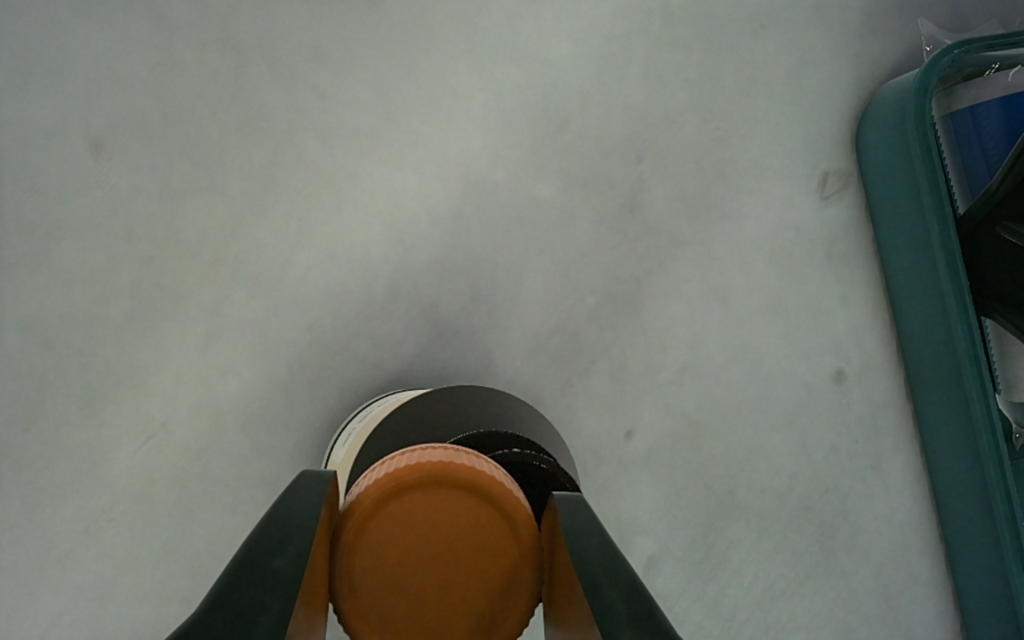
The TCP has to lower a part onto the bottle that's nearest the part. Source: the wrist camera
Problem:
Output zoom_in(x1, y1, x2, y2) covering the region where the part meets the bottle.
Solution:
zoom_in(170, 100, 710, 640)
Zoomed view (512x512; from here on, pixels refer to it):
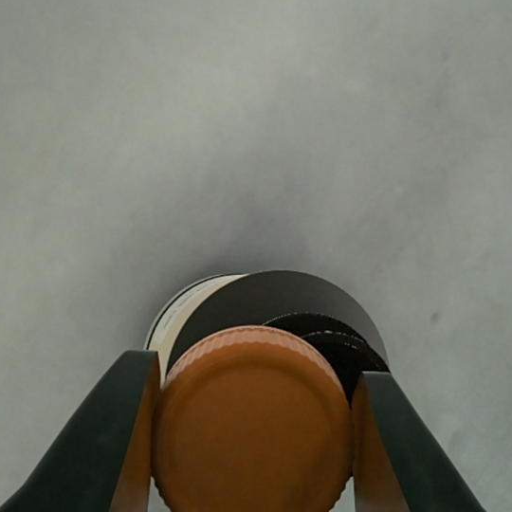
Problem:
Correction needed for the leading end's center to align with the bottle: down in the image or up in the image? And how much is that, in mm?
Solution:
Up, 1.1 mm
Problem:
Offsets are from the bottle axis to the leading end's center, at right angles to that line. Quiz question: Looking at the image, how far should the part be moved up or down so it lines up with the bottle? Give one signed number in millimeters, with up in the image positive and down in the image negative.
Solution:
+1.1 mm
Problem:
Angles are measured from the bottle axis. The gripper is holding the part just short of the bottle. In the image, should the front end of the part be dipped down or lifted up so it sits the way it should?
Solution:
down
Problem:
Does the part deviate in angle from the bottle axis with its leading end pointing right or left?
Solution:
Right
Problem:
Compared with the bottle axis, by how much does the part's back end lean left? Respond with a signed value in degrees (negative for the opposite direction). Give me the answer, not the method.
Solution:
10
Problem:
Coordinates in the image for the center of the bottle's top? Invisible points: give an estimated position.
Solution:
[328, 407]
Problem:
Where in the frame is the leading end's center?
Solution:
[251, 421]
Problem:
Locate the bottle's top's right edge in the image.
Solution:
[399, 404]
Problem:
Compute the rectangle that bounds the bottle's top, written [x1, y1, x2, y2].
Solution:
[255, 332, 398, 483]
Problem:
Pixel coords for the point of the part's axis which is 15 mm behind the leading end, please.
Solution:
[252, 444]
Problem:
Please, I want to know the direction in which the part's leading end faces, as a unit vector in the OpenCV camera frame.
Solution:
[-0.08, 0.01, 1.00]
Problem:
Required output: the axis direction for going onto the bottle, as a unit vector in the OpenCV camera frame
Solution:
[-0.26, 0.08, 0.96]
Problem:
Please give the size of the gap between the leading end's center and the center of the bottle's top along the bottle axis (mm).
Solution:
5.1 mm
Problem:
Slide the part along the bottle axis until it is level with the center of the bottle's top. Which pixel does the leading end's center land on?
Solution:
[245, 417]
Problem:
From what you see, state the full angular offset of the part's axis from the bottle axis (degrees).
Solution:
11°
